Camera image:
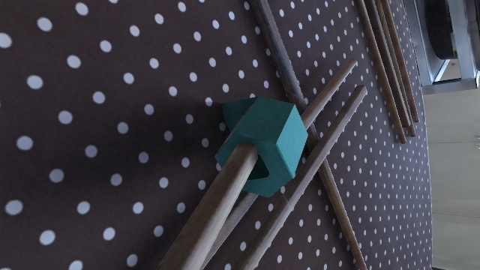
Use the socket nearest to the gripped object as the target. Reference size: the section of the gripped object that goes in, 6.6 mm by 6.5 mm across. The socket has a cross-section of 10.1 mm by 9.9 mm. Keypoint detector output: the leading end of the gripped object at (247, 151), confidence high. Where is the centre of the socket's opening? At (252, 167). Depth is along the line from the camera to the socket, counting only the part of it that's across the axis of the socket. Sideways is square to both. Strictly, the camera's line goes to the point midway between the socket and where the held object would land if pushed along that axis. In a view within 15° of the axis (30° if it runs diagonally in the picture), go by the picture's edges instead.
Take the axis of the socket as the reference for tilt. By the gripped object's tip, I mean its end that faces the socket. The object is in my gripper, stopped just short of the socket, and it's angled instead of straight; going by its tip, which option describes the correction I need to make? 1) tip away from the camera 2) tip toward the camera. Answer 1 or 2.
2
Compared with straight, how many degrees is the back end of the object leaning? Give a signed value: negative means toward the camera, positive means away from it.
-4°
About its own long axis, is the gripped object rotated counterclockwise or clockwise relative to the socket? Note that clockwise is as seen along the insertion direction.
clockwise
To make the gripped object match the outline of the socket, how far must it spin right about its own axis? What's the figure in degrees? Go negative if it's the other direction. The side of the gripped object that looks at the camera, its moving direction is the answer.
-16
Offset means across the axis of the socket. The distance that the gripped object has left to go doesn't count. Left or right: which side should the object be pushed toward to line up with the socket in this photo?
right
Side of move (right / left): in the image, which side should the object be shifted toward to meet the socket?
Right
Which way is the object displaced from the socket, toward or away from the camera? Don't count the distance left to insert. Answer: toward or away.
toward
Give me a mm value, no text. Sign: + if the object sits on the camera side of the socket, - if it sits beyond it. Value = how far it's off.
5.6
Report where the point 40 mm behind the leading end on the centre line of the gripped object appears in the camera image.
(192, 243)
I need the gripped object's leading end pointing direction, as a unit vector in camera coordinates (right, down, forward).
[0.33, -0.48, 0.81]
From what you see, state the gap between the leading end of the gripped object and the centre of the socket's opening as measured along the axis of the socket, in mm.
0.3 mm
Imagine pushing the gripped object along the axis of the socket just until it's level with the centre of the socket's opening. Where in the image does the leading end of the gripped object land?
(248, 150)
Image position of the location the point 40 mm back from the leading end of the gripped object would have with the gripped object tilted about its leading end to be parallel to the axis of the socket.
(190, 251)
